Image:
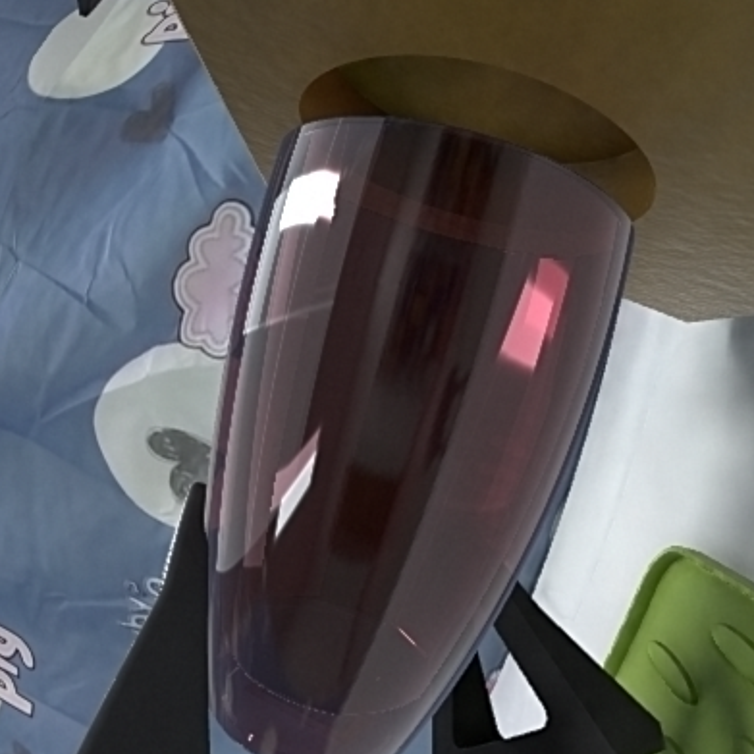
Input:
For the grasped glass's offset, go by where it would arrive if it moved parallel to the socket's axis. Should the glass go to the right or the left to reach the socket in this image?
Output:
The right

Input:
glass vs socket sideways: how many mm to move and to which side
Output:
1.9 mm, right

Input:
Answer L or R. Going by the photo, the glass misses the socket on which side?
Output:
L

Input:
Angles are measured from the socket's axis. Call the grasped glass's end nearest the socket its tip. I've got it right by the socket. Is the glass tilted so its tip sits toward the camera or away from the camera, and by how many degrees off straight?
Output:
Tip toward the camera, 2.7°

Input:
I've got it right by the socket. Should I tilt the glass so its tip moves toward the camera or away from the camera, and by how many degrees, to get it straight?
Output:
Tip away from the camera, 2.7°
